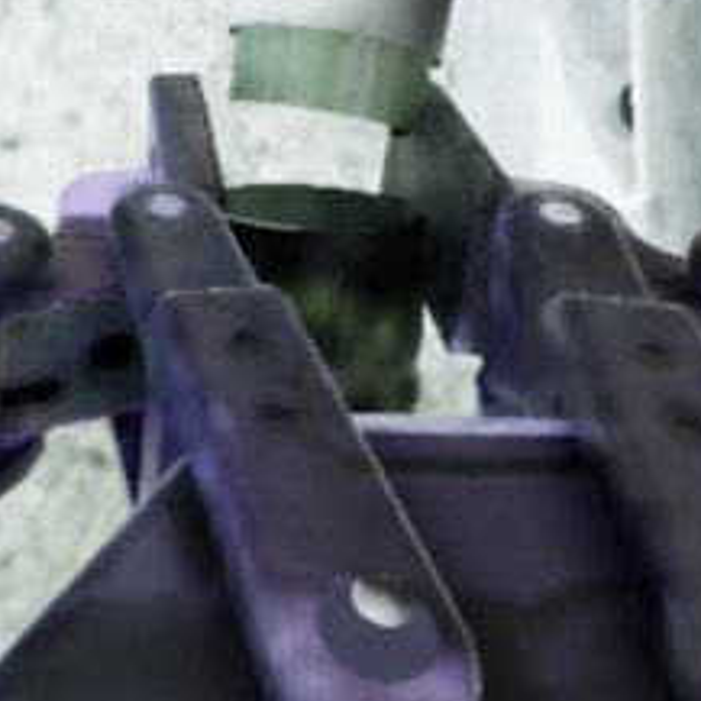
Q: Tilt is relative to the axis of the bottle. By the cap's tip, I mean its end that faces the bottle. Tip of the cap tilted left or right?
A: Left
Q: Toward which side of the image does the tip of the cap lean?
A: Left
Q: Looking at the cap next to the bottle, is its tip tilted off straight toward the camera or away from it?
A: Its tip is tilted off toward the camera.
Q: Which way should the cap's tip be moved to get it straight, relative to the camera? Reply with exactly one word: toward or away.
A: away
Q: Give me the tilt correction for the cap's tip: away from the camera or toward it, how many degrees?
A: Away from the camera, 13°
